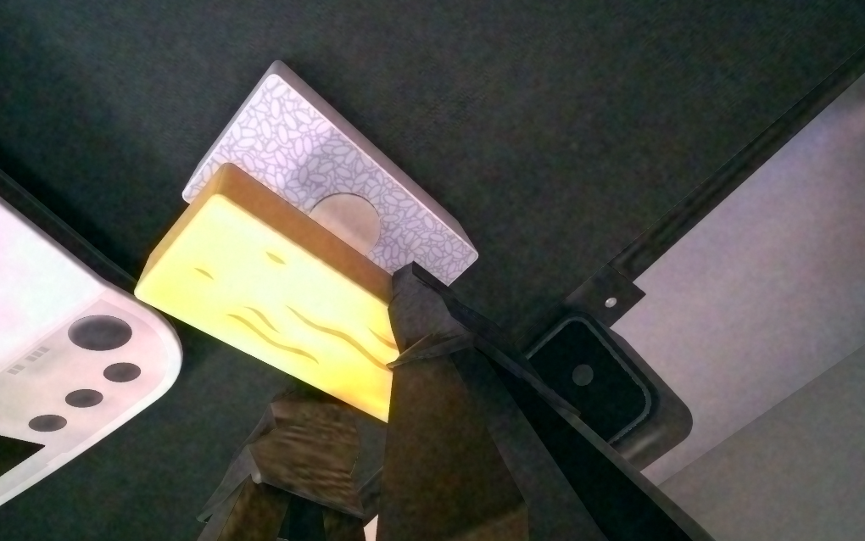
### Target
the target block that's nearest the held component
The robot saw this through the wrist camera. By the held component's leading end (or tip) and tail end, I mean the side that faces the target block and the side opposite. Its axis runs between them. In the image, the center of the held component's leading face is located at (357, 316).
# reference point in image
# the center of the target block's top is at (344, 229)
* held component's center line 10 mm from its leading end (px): (358, 353)
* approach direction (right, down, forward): [-0.14, -0.53, 0.83]
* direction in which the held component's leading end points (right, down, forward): [-0.07, -0.66, 0.75]
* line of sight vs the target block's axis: 26°
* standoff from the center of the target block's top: 31.9 mm
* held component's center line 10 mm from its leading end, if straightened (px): (362, 347)
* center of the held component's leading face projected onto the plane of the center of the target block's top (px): (345, 244)
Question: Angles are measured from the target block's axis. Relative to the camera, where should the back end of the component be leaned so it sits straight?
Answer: Toward the camera
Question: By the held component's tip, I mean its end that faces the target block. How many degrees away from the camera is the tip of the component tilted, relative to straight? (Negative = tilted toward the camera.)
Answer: -8°
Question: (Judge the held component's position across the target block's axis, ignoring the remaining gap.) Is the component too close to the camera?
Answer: No.
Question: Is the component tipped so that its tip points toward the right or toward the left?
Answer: Its tip points toward the right.
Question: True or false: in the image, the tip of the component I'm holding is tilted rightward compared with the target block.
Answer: True
